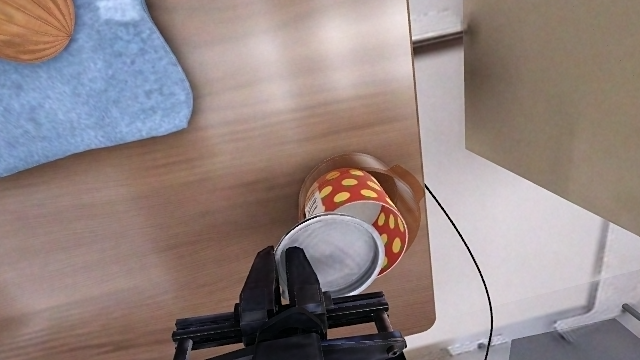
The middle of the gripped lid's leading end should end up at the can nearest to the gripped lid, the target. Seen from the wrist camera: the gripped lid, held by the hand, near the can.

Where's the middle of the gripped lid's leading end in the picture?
(327, 252)

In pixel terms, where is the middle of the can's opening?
(360, 243)

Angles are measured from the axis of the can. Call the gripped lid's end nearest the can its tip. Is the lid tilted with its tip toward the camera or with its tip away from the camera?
It's tilted 5° with its tip toward the camera.

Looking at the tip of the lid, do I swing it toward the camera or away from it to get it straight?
Away

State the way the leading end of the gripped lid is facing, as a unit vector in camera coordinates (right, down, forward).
[-0.15, -0.46, 0.87]

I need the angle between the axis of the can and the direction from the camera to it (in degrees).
37 deg

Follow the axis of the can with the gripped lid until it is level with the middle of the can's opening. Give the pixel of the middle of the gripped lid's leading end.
(326, 247)

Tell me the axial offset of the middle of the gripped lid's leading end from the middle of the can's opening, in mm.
5 mm
